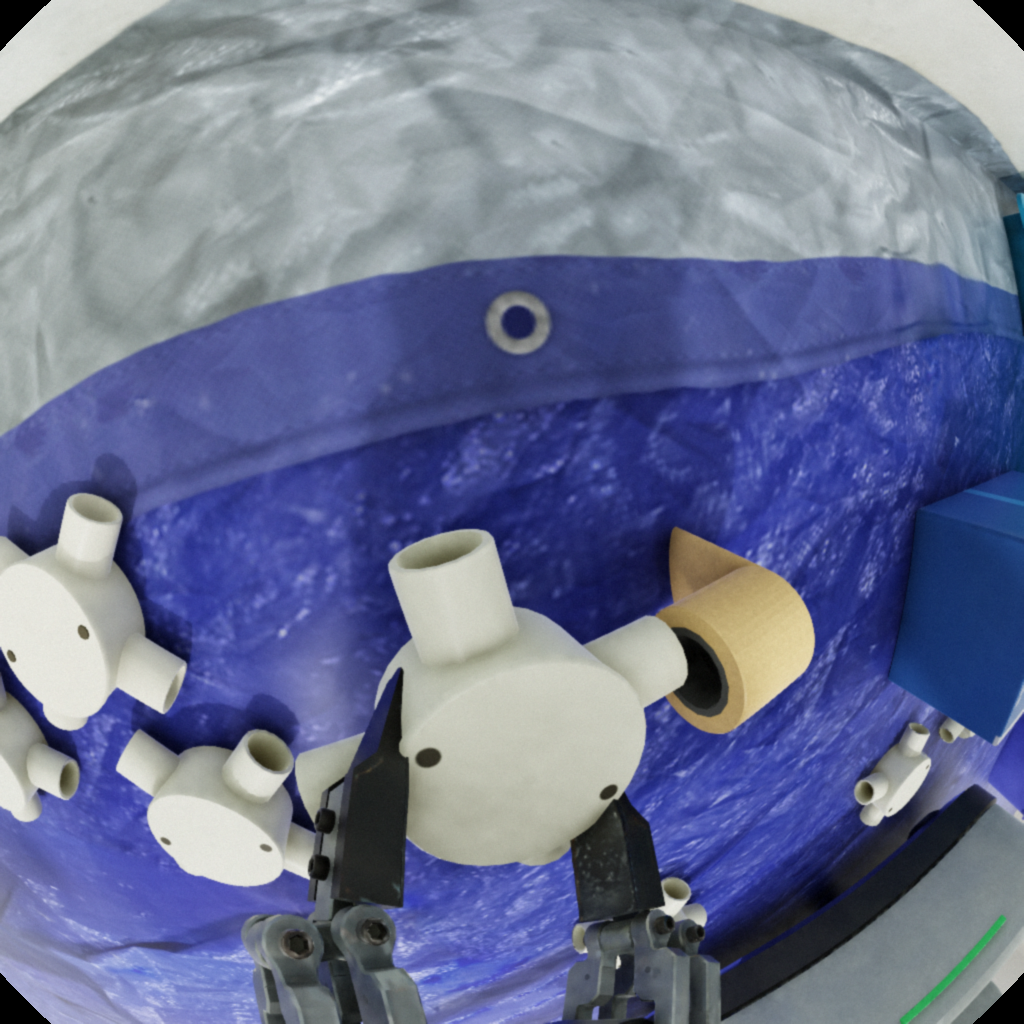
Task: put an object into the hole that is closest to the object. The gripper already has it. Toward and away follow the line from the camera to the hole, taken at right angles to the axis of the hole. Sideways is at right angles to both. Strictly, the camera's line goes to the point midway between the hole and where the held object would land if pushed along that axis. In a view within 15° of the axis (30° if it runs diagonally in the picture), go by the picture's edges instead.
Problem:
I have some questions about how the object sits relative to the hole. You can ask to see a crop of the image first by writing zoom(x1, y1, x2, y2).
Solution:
zoom(320, 500, 760, 940)
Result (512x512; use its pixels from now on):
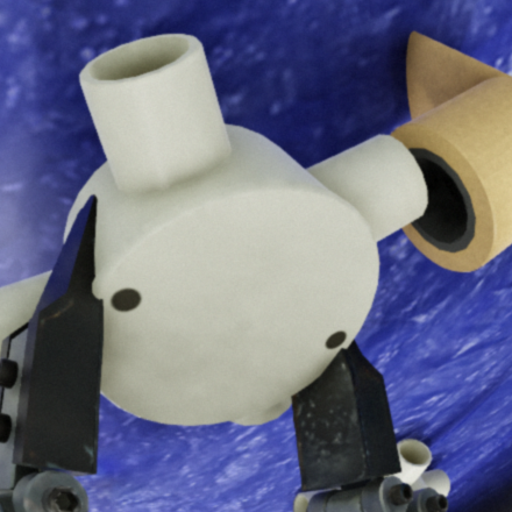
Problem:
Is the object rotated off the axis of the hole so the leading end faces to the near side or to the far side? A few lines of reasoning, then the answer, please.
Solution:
If it were straight, the object would be seen about 58° from end-on
It's seen about 63° from end-on
Its back end leans 63 - 58 = 5° to the far side, so its leading end points to the near side
=> Near side
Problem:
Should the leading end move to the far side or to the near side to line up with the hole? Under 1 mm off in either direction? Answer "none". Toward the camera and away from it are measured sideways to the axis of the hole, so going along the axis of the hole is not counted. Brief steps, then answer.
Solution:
Leading end at [399, 175], hole at [432, 201]
Gap along the axis ≈ 4.2 mm
Pushed straight in, it lands at [411, 169]
Its miss has a component of 2.9 px to the far side
Scale that way ≈ 2.08 px/mm
Offset = 2.9 / 2.08 = 1.4 mm
=> Near side
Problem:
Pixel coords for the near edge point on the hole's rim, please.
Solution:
[458, 187]
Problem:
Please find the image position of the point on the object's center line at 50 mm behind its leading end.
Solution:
[226, 260]
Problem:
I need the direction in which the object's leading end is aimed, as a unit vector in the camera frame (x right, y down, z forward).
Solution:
[0.91, -0.31, 0.28]
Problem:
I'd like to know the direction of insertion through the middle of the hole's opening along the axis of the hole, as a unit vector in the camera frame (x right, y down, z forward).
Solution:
[0.89, -0.28, 0.36]
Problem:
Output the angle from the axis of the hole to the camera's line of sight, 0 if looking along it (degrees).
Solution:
57°
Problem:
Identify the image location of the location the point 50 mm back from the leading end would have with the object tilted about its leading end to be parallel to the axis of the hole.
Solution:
[230, 260]
